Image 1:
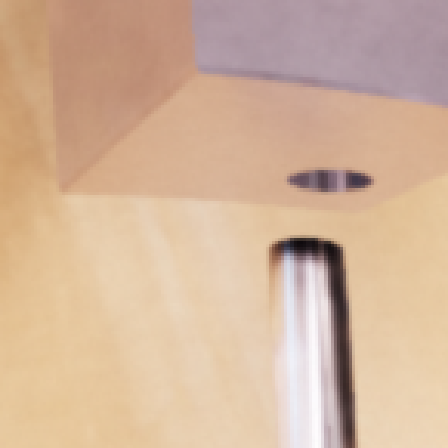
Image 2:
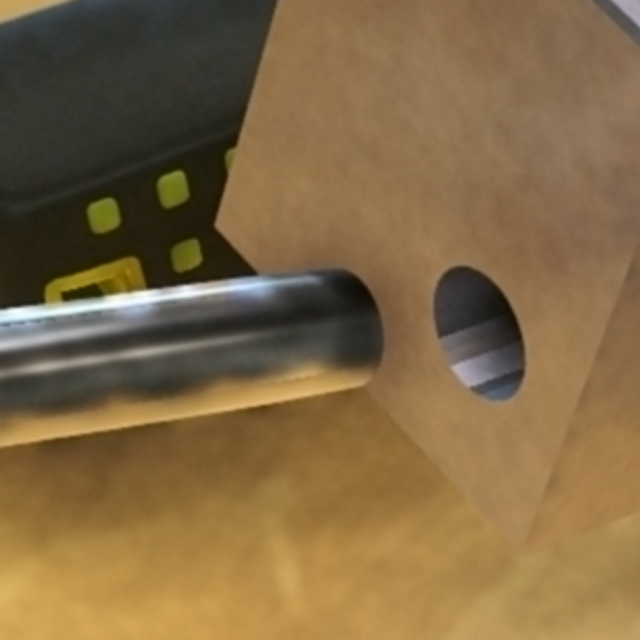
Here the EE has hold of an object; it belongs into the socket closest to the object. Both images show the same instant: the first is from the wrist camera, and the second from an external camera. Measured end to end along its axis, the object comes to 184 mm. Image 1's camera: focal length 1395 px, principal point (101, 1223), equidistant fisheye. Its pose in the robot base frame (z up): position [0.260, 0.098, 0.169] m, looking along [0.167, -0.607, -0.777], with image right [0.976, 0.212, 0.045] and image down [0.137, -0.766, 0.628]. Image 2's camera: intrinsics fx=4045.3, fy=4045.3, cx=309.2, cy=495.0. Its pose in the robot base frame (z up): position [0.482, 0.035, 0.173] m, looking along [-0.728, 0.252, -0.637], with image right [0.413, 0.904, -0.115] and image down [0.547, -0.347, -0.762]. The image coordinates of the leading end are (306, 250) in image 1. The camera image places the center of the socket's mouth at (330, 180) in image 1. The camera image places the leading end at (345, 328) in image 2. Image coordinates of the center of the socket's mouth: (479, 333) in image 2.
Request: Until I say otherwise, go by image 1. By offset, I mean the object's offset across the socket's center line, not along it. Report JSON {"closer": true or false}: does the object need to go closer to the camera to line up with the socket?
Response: {"closer": false}

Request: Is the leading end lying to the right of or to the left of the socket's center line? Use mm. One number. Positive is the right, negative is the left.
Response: -3.0

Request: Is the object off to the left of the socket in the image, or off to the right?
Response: It's off to the left.

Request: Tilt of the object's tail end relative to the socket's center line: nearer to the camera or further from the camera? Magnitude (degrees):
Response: Nearer, 10.5 degrees
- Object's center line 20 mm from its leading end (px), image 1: (314, 421)
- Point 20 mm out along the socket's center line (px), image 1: (340, 352)
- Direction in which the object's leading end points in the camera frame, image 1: [-0.02, -0.96, -0.27]
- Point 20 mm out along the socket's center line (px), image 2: (240, 419)
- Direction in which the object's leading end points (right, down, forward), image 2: [0.77, -0.12, 0.62]
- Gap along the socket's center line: 8.8 mm
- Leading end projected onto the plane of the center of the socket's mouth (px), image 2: (447, 292)
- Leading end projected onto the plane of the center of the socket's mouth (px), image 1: (301, 176)
